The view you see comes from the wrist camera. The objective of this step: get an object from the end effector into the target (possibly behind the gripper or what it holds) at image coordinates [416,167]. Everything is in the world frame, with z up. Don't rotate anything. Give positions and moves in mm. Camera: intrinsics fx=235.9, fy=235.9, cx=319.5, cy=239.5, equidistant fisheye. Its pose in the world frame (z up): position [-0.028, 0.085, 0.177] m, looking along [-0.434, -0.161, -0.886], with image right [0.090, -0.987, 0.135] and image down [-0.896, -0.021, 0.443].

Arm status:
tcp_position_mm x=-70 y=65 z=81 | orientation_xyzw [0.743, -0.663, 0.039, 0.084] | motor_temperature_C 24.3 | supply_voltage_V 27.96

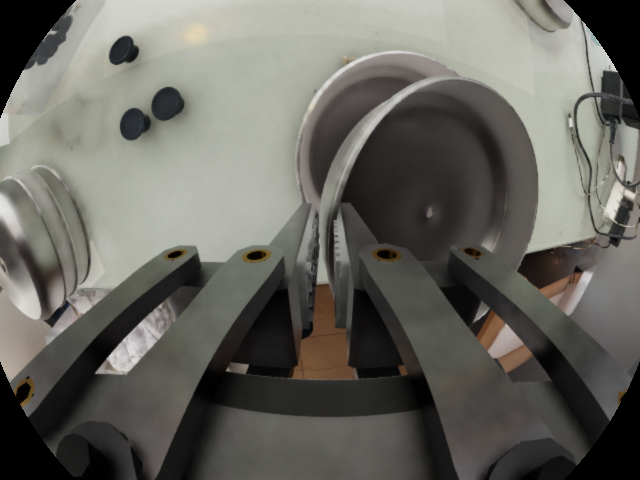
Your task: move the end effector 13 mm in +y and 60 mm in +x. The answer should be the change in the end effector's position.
x=60 y=13 z=0

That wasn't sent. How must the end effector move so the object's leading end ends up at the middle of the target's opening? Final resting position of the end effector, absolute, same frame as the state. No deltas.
x=-44 y=72 z=67
